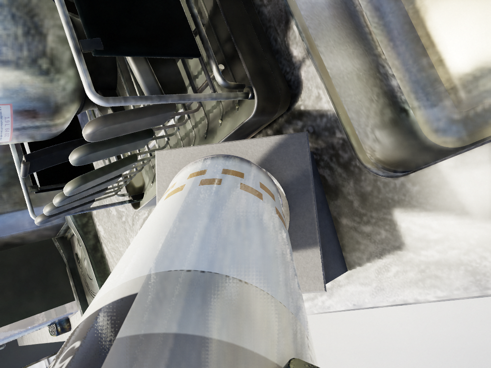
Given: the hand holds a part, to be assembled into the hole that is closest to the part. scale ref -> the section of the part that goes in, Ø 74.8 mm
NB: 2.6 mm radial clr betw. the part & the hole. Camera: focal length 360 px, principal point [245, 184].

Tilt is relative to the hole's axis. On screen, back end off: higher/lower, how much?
Lower, 30°

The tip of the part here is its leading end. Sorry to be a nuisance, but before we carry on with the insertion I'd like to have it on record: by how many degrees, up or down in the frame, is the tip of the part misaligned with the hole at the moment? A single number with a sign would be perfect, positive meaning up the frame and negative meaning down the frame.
+30°

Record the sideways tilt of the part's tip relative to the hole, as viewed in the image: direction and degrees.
Left, 7°

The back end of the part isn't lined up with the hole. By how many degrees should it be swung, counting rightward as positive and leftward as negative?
-7°

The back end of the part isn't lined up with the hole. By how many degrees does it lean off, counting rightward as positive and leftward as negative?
+7°
